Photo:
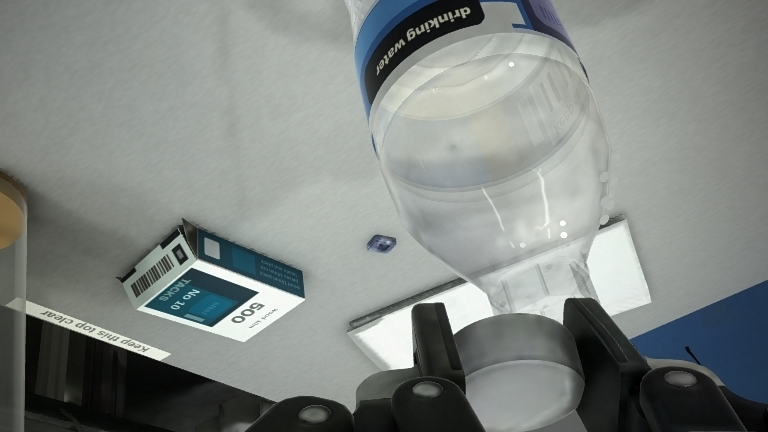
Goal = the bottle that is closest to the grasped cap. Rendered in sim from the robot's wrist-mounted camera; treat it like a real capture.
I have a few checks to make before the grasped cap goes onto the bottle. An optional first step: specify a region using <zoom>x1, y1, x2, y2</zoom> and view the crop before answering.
<zoom>350, 82, 700, 432</zoom>
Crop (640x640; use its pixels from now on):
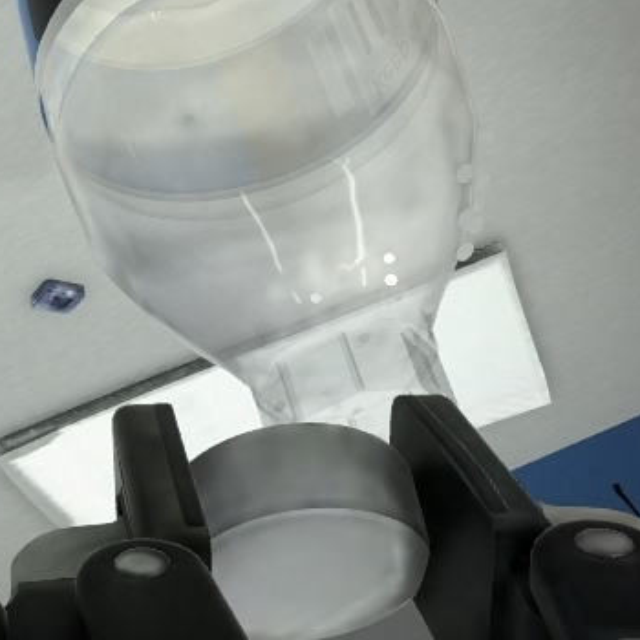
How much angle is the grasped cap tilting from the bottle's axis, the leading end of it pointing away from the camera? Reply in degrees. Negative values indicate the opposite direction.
9
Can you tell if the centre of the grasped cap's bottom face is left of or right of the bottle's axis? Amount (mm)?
11.5 mm left
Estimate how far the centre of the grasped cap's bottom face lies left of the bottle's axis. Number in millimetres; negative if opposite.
11.5
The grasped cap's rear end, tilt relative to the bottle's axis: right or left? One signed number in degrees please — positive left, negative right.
5
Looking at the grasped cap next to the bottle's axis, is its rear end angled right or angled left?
Left
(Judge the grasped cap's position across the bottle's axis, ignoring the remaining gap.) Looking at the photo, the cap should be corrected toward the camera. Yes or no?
No
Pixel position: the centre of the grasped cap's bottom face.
[286, 493]
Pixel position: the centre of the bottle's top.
[365, 431]
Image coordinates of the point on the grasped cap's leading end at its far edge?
[307, 555]
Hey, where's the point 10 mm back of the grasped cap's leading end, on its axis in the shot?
[300, 567]
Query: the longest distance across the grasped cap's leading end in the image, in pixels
250
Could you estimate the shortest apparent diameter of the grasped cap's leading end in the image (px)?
139
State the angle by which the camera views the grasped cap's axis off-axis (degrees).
57
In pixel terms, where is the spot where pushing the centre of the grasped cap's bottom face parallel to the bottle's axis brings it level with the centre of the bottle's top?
[266, 427]
